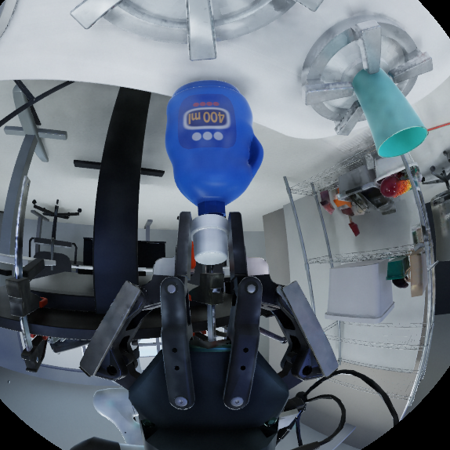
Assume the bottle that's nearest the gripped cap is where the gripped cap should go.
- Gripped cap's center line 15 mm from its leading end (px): (210, 245)
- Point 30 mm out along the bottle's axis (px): (214, 259)
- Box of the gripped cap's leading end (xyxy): [190, 213, 229, 235]
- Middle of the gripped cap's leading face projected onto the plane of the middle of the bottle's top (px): (209, 213)
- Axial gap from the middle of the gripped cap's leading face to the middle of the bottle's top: 8 mm
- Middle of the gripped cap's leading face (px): (209, 225)
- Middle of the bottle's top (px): (212, 215)
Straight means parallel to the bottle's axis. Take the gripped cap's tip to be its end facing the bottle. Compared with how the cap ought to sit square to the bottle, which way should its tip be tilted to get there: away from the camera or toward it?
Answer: Toward it
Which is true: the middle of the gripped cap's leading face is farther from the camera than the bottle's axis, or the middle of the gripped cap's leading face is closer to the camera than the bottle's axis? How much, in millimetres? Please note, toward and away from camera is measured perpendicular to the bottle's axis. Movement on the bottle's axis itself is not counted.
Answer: Unclear from this view: somewhere between 18 mm closer and 5 mm closer. A closer look or another angle would help.
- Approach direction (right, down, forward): [-0.05, -0.96, 0.28]
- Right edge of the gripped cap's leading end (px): (229, 224)
